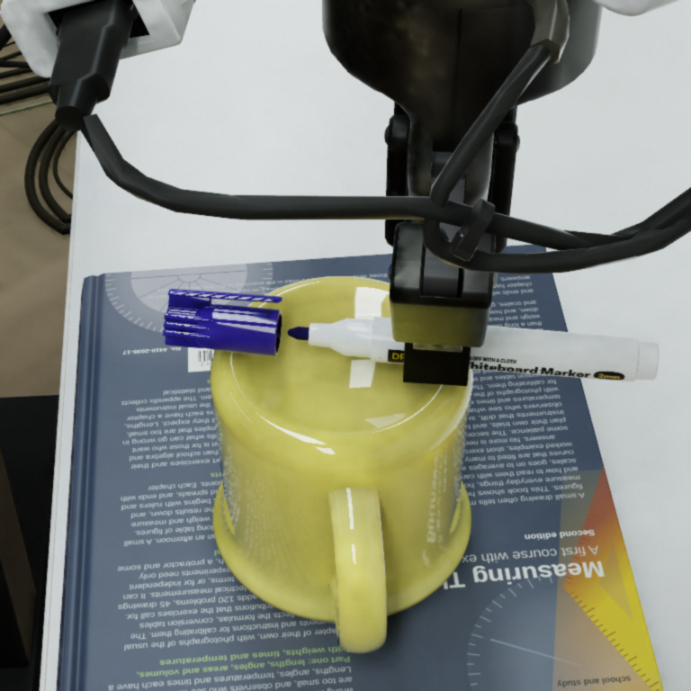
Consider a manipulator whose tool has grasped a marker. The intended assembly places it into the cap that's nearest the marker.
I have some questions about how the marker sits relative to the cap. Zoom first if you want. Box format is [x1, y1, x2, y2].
[240, 270, 340, 370]
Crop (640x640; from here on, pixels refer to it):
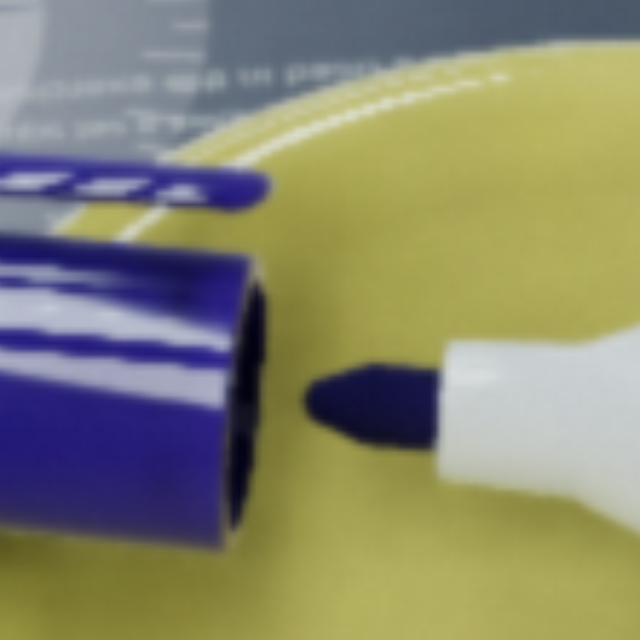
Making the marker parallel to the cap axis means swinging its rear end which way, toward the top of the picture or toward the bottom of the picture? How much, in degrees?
1° down
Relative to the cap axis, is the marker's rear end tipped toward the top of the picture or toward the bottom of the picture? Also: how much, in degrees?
1° up
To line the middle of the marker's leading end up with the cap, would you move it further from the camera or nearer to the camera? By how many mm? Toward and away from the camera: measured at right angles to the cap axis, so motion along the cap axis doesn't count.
Hard to tell from this view: probably between 11 mm nearer and 1 mm further. I'd look again from closer, or from another side.
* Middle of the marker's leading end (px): (301, 399)
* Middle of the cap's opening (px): (245, 405)
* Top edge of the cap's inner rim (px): (257, 278)
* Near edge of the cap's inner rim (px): (231, 404)
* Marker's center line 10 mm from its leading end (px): (493, 414)
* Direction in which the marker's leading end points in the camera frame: [-0.99, -0.08, 0.06]
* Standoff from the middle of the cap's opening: 3 mm
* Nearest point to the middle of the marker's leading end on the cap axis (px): (297, 410)
